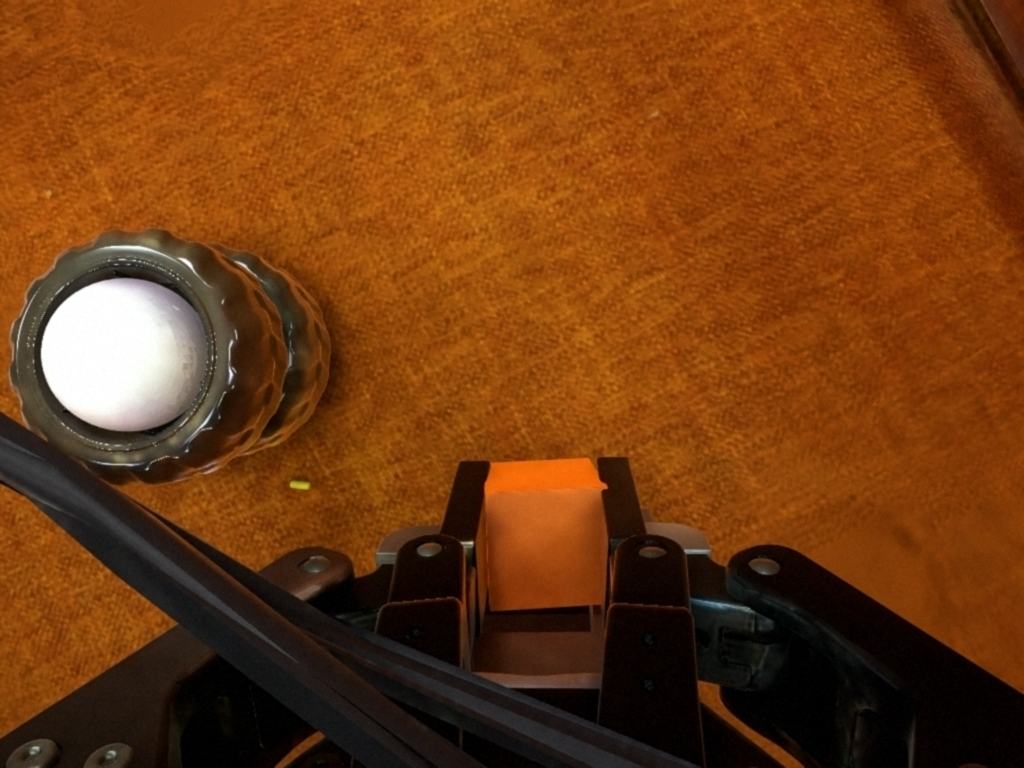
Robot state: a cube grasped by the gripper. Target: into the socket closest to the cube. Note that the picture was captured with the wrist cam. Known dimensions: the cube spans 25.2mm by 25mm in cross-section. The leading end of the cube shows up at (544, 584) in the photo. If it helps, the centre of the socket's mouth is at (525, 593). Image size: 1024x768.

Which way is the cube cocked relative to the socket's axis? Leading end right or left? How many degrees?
left, 1°

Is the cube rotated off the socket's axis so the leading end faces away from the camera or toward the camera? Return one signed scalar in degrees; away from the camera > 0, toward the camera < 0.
-9

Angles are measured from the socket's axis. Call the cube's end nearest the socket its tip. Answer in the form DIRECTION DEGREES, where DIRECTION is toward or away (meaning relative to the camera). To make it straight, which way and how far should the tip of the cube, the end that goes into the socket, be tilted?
away 9

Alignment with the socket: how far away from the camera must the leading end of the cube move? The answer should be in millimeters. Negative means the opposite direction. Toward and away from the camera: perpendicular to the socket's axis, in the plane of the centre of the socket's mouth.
0

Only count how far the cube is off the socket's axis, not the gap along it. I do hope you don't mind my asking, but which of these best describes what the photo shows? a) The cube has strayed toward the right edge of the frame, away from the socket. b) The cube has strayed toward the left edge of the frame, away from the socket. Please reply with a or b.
a

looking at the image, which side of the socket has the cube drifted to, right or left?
right

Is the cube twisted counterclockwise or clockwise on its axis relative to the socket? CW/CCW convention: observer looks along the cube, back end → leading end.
counterclockwise

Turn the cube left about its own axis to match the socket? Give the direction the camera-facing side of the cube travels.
yes

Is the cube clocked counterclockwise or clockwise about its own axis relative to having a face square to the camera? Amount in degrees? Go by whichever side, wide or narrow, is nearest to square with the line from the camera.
counterclockwise, 5°

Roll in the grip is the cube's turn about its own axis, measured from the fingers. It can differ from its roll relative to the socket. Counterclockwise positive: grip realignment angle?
-7°

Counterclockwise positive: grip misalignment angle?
+7°

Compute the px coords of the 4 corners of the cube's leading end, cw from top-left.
(486, 566), (591, 560), (610, 604), (490, 612)

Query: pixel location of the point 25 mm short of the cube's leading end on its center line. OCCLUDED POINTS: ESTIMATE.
(540, 475)

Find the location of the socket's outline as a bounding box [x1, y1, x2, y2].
[452, 558, 594, 633]

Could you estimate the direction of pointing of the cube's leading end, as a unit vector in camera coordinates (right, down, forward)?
[0.04, 0.99, 0.14]

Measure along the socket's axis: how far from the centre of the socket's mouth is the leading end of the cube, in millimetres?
2 mm

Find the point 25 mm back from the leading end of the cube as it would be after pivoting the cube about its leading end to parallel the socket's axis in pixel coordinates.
(540, 481)

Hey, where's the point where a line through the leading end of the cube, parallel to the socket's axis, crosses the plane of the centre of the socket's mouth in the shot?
(544, 593)
